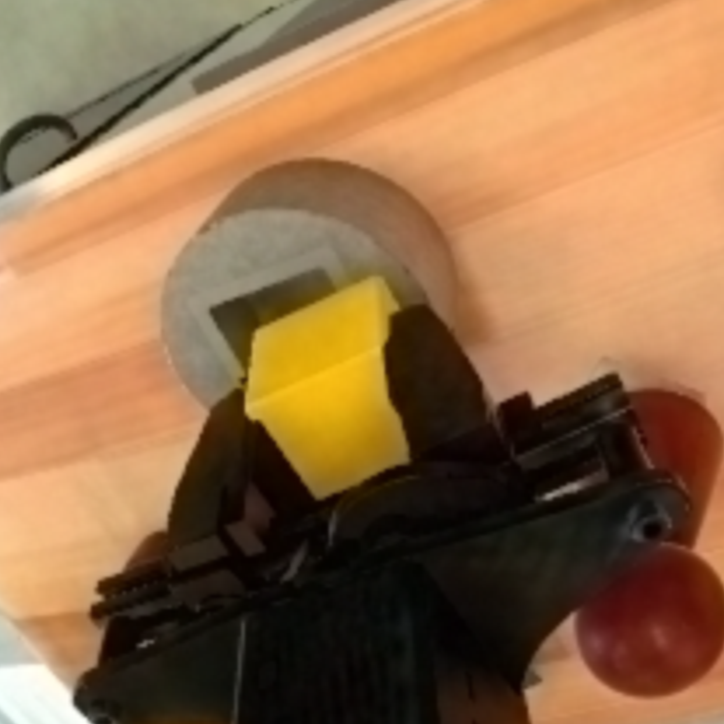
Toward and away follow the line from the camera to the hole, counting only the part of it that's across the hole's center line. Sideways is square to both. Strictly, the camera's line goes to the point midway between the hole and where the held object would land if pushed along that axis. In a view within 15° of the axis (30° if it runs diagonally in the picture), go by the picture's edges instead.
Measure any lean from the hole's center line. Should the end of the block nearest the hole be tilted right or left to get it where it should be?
right
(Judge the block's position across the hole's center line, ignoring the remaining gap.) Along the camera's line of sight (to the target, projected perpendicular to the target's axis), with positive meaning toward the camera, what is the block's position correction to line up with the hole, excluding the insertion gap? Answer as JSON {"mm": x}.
{"mm": -6.9}
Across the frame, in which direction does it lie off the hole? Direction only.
right
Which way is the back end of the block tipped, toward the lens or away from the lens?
Toward the lens
